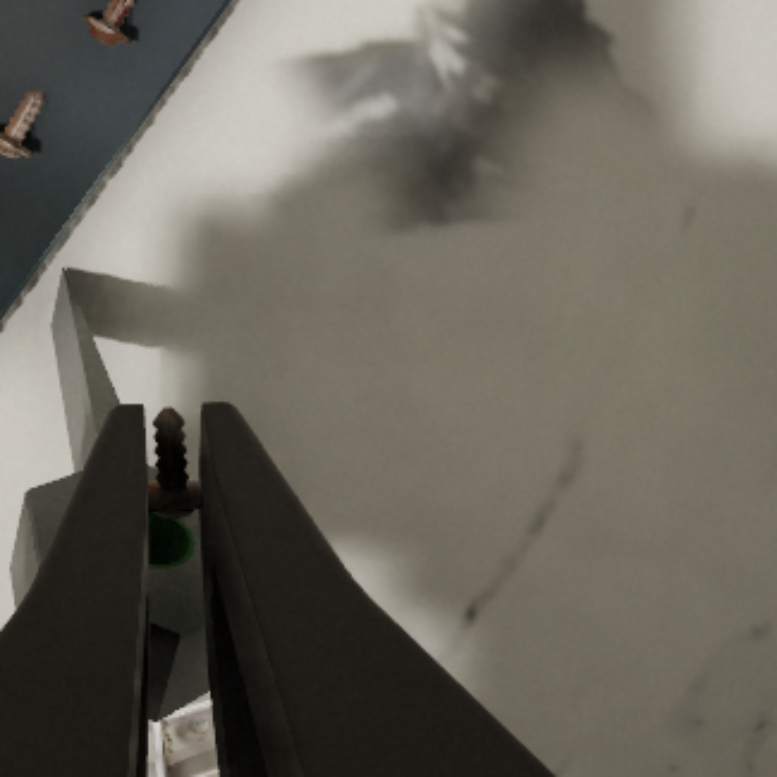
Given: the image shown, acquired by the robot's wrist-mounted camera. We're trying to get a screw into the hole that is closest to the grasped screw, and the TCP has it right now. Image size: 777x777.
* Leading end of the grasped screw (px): (173, 511)
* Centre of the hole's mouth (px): (148, 535)
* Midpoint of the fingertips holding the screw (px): (172, 448)
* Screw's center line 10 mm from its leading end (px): (168, 416)
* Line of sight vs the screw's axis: 63 deg
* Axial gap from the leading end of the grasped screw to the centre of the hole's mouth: 10.5 mm
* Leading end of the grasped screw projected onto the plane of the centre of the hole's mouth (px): (151, 595)
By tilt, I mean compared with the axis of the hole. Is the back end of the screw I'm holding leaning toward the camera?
No.
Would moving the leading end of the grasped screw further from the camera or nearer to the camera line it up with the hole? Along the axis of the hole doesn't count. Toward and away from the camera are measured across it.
Further
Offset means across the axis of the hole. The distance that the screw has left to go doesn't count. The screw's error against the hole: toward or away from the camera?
Toward
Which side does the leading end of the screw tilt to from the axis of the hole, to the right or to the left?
Right
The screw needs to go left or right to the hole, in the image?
Left
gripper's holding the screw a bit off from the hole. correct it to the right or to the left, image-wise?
to the left
